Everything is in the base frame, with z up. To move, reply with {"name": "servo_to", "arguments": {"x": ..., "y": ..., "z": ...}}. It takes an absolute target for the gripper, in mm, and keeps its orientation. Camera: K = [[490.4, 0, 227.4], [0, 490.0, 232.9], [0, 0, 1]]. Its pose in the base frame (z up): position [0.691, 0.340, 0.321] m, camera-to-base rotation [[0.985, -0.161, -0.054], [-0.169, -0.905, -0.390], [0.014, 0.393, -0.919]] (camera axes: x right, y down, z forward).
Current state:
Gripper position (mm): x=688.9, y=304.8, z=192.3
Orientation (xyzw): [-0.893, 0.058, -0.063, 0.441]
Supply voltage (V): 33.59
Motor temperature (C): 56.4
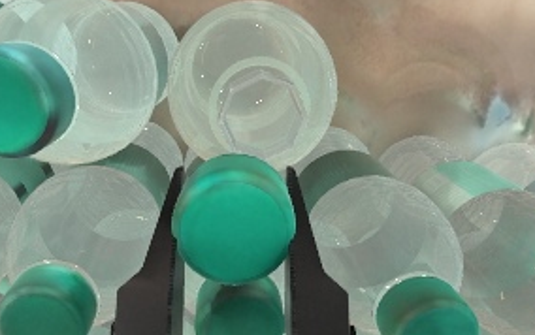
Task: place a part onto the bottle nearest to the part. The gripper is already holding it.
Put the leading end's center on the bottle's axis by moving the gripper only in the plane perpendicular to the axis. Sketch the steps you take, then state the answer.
Now at x=688.9, y=304.8, z=192.3
Move by x=11.7, y=19.8, z=0.0
x: 688.9 + 11.7 = 700.6
y: 304.8 + 19.8 = 324.6
z: 192.3 + 0.0 = 192.3
So: {"name": "servo_to", "arguments": {"x": 700.6, "y": 324.6, "z": 192.3}}

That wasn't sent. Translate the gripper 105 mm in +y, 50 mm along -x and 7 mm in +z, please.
{"name": "servo_to", "arguments": {"x": 638.9, "y": 409.8, "z": 199.3}}
